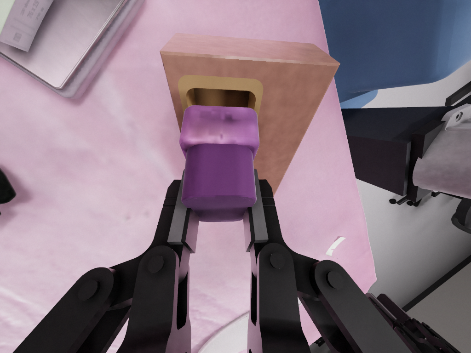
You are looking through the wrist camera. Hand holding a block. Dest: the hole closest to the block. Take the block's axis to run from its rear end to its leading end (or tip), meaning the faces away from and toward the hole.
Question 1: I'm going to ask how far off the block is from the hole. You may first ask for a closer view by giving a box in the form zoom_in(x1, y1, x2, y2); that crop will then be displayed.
zoom_in(80, 0, 340, 260)
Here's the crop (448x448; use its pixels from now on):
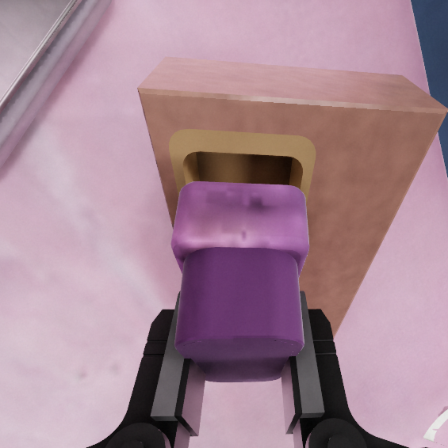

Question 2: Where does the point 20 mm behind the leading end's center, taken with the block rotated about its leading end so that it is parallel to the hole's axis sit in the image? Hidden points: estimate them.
(243, 297)

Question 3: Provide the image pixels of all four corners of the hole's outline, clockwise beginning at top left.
(179, 150), (305, 156), (281, 300), (206, 299)

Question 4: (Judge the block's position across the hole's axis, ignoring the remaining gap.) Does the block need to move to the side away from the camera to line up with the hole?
Yes

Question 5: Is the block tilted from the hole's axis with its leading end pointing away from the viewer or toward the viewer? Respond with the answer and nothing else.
Toward

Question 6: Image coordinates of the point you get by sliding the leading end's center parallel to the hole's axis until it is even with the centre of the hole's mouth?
(244, 238)

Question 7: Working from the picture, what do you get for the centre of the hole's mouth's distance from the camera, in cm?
10.6 cm

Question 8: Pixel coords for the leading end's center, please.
(244, 253)

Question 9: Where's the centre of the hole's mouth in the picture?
(244, 245)

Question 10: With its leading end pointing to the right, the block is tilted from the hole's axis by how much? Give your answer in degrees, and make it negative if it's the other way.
-1

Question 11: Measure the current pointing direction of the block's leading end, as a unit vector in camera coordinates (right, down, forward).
[-0.03, -0.91, 0.41]

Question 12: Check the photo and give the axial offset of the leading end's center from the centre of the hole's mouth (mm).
9 mm
